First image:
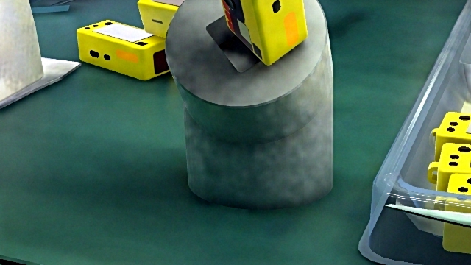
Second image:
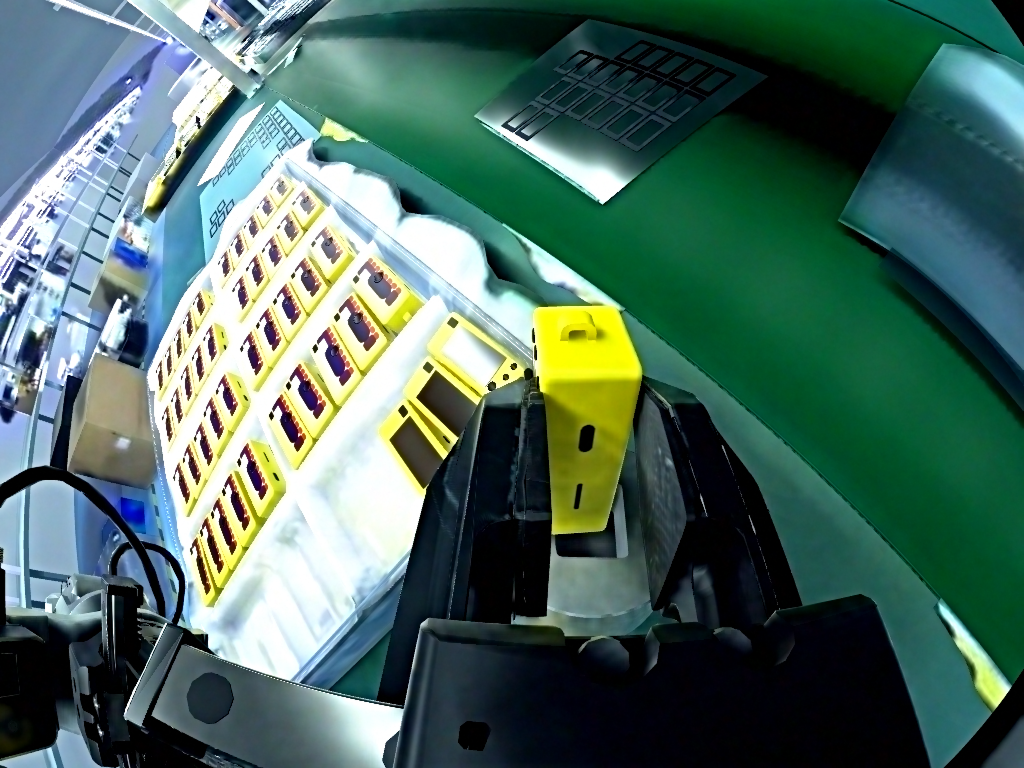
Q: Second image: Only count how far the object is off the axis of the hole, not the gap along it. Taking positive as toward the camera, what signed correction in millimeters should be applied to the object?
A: +4 mm
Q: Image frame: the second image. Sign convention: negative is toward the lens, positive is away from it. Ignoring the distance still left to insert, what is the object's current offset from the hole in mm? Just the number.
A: 4
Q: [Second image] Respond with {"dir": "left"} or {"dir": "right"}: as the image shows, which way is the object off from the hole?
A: {"dir": "left"}
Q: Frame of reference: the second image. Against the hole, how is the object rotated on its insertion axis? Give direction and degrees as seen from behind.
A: Anticlockwise 6°
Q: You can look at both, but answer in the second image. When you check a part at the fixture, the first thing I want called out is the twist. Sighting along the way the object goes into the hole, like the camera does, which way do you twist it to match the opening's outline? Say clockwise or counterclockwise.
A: clockwise
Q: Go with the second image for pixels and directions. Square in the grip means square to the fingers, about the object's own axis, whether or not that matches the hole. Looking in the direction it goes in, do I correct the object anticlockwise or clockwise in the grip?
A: clockwise
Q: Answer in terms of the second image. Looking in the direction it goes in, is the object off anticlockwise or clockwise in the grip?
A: anticlockwise
